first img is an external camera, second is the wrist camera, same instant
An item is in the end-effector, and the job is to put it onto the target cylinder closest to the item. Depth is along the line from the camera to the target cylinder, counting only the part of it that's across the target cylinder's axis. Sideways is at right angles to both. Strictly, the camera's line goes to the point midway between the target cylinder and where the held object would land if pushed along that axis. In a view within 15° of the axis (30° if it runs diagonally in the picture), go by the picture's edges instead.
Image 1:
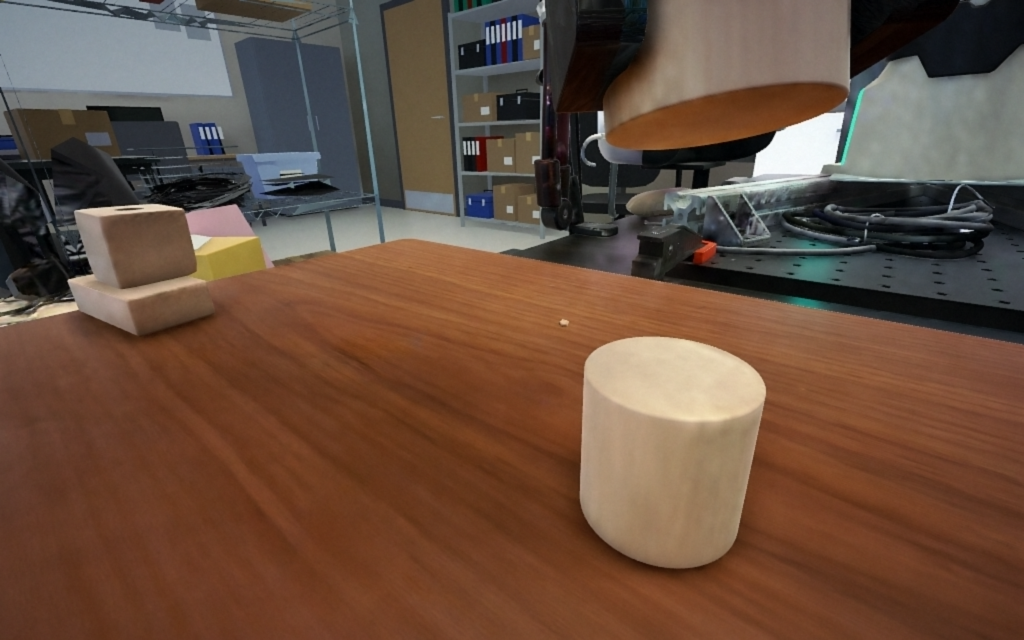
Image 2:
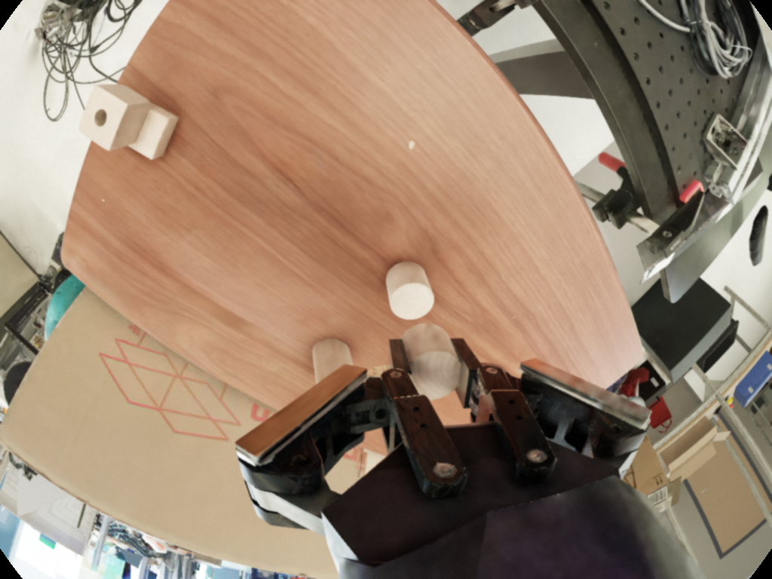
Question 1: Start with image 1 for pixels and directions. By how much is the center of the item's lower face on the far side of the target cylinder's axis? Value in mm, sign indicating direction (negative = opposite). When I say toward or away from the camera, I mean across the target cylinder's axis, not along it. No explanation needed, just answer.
-2
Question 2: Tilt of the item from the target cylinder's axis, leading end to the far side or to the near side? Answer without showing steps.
Near side
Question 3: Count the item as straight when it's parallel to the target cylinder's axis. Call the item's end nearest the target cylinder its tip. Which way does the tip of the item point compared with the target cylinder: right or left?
Right
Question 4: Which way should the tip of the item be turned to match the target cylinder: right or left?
Left
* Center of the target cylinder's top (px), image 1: (670, 370)
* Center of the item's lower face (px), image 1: (715, 124)
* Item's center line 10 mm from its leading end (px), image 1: (713, 43)
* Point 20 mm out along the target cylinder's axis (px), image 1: (683, 254)
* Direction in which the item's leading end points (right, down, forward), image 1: [0.09, 0.99, 0.14]
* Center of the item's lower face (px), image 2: (424, 346)
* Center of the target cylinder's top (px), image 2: (412, 302)
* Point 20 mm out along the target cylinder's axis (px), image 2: (417, 321)
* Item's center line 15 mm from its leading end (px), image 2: (428, 360)
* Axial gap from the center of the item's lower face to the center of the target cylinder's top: 38 mm
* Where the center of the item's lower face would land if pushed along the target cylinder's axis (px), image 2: (413, 305)
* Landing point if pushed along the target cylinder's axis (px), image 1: (682, 378)
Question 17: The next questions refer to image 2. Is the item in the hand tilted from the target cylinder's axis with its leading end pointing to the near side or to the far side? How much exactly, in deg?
Far side, 14°
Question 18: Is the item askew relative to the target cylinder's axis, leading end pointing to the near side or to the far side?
Far side
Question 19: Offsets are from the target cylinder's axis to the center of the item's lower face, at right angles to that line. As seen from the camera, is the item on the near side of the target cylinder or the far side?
far
